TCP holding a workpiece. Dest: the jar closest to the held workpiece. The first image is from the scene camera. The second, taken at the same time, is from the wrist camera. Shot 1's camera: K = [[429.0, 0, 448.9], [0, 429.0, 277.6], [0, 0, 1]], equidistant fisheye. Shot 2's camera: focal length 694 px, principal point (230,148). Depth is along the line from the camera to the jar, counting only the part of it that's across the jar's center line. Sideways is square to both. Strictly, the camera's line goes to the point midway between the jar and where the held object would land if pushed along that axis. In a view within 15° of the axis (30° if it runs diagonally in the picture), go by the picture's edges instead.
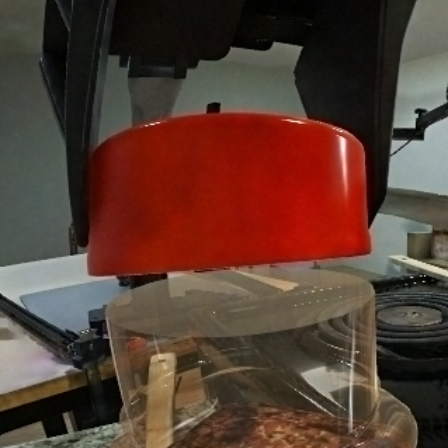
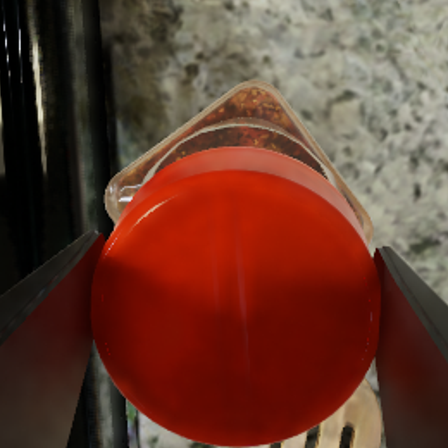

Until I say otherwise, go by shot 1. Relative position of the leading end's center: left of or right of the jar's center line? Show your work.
Leading end at (230,263), jar at (238,290)
Gap along the axis ≈ 4.0 mm
Pushed straight on, it lands at (231,283)
Its miss has a component of 7.2 px left
Scale that way ≈ 5.05 px/mm
Offset = 7.2 / 5.05 = 1.4 mm
=> Left
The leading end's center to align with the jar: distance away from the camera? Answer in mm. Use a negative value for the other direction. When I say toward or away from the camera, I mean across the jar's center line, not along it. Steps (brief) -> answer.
Leading end at (230,263), jar at (238,290)
Gap along the axis ≈ 4.0 mm
Pushed straight on, it lands at (231,283)
Its miss has a component of 7.2 px away from the camera
Scale that way ≈ 1.1 px/mm
Offset = 7.2 / 1.1 = 6.5 mm
=> -6.5
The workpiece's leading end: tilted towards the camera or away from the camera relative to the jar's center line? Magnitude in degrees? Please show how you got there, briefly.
If it were straight, the workpiece would be seen about 81° from end-on
It's seen about 89° from end-on
Its back end leans 89 - 81 = 8° away from the camera, so its leading end points towards the camera
=> Towards, 8 deg
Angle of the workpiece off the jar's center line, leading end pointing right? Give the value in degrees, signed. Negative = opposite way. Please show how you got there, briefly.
Leading end at (230,263)
20 mm back along its center line: (226,162)
If it were straight, that would be at (229,160)
The difference has a component of 2.4 px left
At about 4.94 px/mm, that's 2.4 / 4.94 = 0.5 mm
Its back end leans asin(0.5 / 20) = 1° that way, so its leading end points right
=> 1
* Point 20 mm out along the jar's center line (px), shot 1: (236,180)
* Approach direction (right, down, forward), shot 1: [-0.04, 0.98, 0.19]
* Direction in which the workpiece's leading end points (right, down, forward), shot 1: [0.05, 0.99, 0.09]
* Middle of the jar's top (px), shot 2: (240,240)
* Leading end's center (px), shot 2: (238,274)
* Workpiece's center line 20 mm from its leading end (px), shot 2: (235,313)
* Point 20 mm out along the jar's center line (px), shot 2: (239,260)
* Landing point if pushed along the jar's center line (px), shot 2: (238,270)
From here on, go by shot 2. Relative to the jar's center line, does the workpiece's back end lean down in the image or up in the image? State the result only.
Down
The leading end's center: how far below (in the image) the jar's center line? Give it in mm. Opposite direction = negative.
6.7
